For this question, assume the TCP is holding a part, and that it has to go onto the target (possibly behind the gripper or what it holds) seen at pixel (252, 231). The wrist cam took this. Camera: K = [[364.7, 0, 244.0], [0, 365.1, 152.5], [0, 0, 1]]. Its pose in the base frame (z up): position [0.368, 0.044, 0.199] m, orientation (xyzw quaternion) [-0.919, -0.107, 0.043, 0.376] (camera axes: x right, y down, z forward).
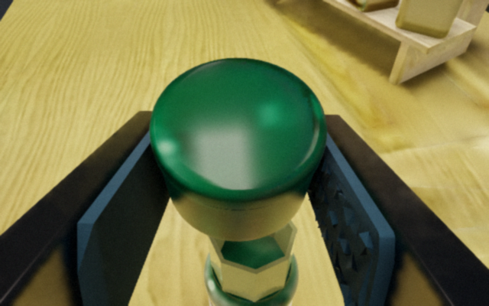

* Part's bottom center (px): x=237, y=174
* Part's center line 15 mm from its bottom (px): x=238, y=140
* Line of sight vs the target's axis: 32 deg
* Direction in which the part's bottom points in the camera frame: [-0.02, 0.54, 0.84]

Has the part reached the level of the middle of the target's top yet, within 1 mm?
No
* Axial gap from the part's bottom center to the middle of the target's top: 32.9 mm
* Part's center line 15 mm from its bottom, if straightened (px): x=237, y=129

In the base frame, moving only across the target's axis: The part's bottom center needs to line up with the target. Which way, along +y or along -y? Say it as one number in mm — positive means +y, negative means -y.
+5.6

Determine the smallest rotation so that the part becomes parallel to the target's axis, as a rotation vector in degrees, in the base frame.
[-11, -4, 0]

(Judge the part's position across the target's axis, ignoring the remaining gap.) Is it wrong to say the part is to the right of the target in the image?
Yes

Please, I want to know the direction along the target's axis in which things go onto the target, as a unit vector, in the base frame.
[0.00, 0.00, -1.00]

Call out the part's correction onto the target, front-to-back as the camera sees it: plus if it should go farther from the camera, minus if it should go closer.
+4.8 mm

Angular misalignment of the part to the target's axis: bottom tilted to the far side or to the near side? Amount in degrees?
12 deg to the far side

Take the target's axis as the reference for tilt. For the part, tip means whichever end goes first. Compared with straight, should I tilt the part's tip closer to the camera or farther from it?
Closer to the camera.

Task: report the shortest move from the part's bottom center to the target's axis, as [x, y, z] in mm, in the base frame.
[3.2, 5.6, 0.0]
